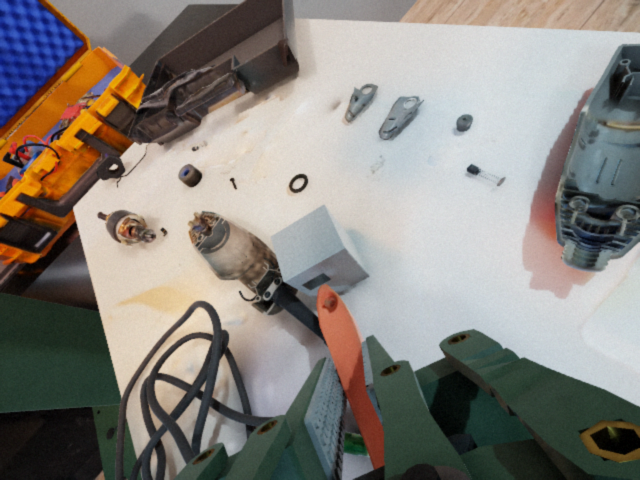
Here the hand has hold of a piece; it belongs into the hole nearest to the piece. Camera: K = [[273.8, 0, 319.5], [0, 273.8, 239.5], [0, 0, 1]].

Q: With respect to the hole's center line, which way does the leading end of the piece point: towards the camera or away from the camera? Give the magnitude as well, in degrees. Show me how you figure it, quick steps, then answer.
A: If it were straight, the piece would be seen about 66° from end-on
It's seen about 53° from end-on
Its tail end leans 66 - 53 = 13° towards the camera, so its leading end points away from the camera
So: away, 13°
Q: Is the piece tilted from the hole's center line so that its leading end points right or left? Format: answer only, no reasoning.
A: right
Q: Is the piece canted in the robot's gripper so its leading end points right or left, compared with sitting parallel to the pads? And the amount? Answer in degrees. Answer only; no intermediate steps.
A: right, 2°
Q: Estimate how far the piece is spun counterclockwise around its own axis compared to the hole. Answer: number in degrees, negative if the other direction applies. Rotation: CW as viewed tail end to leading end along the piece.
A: -8
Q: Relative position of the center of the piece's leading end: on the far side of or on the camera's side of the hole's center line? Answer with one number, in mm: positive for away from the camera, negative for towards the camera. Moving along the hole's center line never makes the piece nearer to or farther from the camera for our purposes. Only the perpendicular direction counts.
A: -0.2
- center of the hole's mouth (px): (316, 282)
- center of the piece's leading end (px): (325, 289)
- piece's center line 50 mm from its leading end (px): (348, 359)
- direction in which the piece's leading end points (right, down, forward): [-0.23, -0.64, 0.73]
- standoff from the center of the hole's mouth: 7.6 mm
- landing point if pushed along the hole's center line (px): (322, 279)
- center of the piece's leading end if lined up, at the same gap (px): (320, 291)
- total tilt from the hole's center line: 13°
